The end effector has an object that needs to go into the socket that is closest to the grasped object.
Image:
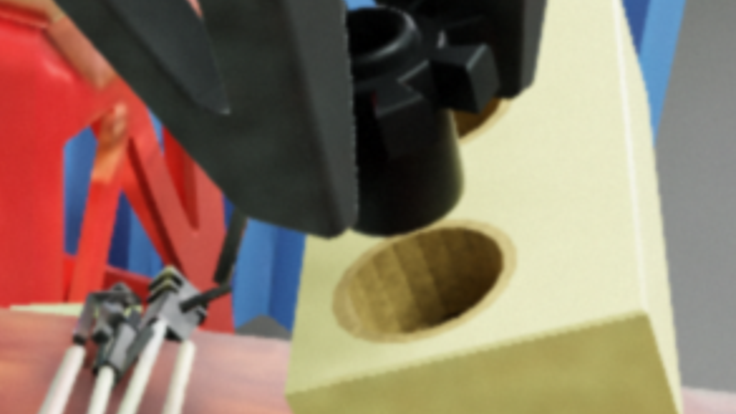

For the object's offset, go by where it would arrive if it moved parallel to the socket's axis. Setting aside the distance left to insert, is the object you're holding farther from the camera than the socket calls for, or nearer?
Nearer

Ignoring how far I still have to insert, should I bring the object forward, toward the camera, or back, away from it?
I should bring it back.

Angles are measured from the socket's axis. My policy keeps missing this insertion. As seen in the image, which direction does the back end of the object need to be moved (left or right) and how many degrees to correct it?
Left, 4.6 degrees

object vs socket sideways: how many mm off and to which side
0.9 mm, right
